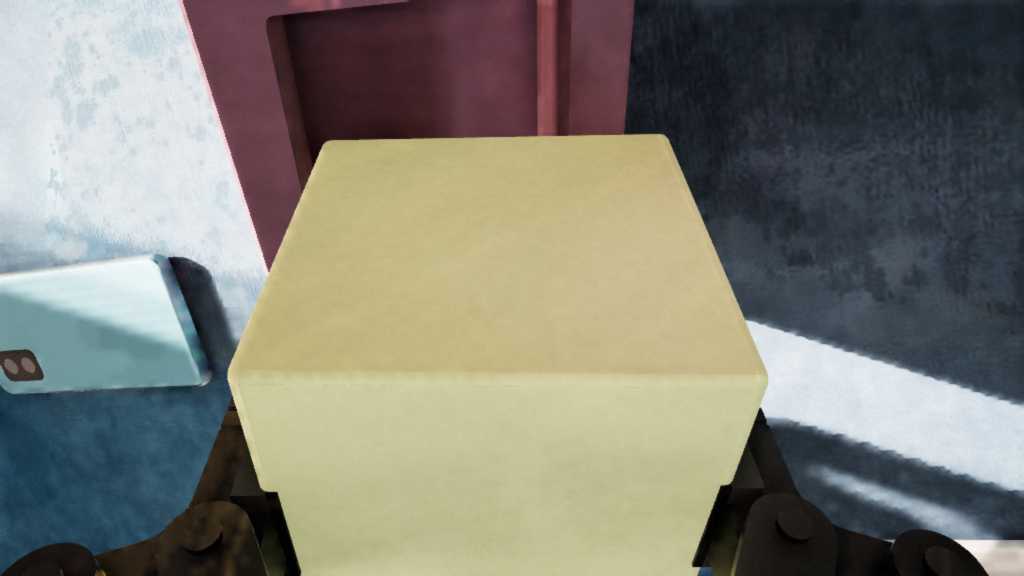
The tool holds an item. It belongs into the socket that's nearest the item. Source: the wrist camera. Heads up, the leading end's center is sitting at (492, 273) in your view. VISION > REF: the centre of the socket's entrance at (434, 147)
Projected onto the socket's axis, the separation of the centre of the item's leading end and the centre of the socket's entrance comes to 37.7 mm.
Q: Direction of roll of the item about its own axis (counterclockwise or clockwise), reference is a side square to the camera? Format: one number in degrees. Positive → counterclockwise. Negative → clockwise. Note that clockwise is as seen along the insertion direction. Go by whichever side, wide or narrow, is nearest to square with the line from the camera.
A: -1.3
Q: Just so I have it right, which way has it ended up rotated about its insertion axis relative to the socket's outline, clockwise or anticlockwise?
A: Clockwise
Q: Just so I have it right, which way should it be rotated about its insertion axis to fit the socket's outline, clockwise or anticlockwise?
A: Anticlockwise
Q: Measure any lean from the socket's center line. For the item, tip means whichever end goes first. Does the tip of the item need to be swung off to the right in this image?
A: No.
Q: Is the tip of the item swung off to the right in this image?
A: Yes.
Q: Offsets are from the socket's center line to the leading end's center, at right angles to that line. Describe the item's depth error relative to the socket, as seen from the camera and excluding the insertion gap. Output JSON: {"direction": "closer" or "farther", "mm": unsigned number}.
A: {"direction": "farther", "mm": 17.5}
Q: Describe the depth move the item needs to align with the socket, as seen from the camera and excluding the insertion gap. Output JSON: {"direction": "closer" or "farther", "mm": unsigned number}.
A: {"direction": "closer", "mm": 17.5}
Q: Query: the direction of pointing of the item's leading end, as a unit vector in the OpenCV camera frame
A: [-0.04, -0.62, 0.79]
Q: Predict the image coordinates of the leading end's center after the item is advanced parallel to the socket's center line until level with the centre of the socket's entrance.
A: (467, 196)
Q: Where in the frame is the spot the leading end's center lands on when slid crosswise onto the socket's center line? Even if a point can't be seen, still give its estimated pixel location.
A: (453, 220)
